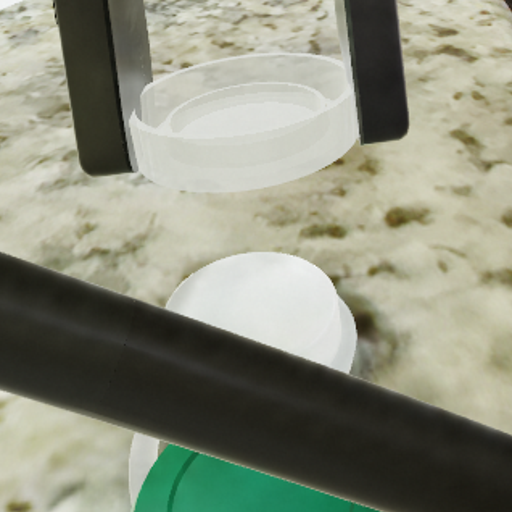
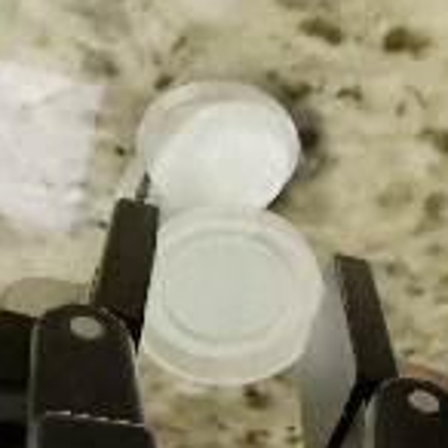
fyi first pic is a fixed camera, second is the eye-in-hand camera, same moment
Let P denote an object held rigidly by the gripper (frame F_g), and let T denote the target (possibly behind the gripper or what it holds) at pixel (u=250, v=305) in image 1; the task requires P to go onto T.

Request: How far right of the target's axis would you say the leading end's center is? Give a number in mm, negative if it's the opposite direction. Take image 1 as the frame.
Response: +2
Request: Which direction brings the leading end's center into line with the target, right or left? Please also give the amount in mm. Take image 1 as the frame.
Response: Left, 2 mm
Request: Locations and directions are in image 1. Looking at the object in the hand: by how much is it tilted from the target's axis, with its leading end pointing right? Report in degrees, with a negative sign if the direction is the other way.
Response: +1
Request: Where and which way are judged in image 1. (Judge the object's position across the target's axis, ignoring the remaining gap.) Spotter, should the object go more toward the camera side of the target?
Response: No
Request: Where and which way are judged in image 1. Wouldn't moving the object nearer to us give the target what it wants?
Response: No
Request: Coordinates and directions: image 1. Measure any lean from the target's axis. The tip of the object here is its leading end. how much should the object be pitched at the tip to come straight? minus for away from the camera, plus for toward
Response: -10°
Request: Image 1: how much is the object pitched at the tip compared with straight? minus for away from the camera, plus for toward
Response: +10°
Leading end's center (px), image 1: [249, 138]
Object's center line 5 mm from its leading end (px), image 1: [245, 104]
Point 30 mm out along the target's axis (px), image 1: [233, 138]
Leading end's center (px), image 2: [225, 284]
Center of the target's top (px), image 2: [217, 168]
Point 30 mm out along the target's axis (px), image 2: [215, 267]
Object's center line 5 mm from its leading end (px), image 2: [226, 300]
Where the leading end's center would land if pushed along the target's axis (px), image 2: [226, 180]
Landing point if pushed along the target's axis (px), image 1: [265, 314]
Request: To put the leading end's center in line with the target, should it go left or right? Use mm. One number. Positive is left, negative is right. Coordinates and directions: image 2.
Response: +2
